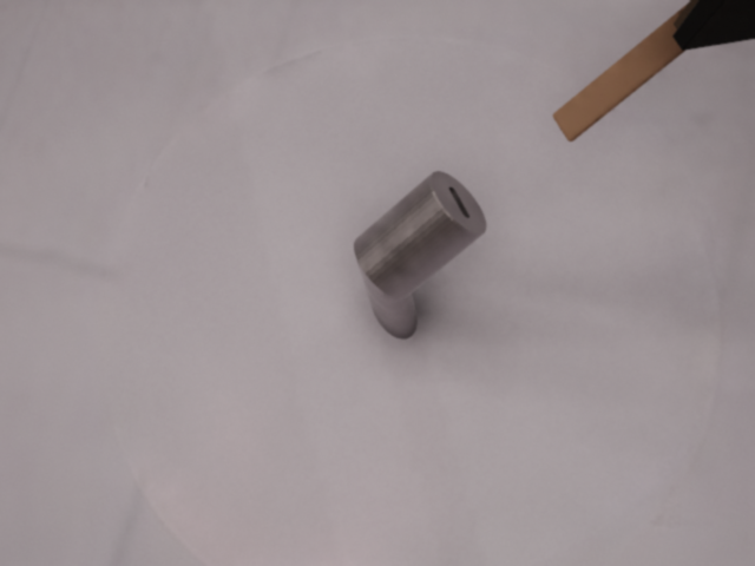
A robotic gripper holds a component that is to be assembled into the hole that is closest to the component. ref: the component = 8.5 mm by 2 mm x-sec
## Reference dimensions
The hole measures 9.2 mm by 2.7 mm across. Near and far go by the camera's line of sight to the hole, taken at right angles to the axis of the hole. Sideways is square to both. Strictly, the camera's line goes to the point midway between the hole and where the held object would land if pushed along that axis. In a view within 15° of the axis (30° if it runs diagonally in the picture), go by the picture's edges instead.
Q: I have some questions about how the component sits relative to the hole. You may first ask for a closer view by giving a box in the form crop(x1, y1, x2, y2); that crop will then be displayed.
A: crop(400, 0, 700, 300)
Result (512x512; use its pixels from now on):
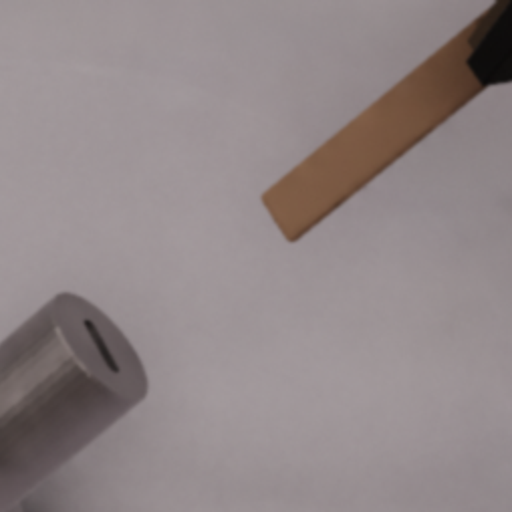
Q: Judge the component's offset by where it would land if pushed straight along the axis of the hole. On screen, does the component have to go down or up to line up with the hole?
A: Up
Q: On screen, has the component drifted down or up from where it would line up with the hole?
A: Down
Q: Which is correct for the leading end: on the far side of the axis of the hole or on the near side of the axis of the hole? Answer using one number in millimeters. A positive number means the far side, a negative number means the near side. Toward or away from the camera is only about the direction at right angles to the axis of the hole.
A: 4.4
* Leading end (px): (274, 221)
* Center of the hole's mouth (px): (101, 345)
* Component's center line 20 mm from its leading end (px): (388, 128)
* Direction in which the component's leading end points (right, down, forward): [-0.71, 0.58, 0.40]
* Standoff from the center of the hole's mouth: 29.5 mm
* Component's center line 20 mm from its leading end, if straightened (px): (385, 127)
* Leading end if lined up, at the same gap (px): (256, 214)
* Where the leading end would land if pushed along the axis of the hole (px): (120, 350)
